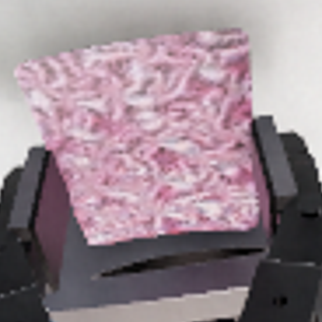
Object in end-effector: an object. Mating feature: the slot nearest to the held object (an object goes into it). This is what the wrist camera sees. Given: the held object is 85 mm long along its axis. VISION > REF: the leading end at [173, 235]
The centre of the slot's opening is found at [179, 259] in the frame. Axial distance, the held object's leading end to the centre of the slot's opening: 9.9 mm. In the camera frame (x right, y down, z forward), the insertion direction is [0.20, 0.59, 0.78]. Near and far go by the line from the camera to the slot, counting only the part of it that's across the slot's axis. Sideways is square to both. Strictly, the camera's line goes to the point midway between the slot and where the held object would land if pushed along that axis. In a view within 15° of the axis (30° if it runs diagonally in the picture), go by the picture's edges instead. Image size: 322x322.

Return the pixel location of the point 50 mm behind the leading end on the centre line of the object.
[150, 140]
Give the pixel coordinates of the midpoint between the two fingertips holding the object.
[155, 165]
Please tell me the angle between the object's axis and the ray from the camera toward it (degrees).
31°
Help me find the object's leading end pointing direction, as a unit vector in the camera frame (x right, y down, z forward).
[0.11, 0.71, 0.70]
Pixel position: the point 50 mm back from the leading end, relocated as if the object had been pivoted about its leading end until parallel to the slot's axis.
[134, 164]
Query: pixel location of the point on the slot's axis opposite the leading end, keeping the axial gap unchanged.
[173, 249]
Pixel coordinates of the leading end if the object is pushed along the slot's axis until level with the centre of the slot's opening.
[179, 246]
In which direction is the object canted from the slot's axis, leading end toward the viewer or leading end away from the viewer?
toward
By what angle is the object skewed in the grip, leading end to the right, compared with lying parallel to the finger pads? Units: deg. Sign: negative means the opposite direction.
0
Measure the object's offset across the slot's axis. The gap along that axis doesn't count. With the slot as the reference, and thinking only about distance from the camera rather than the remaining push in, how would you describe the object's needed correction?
Closer to the camera
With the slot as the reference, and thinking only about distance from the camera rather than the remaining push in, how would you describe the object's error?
Further from the camera than the target
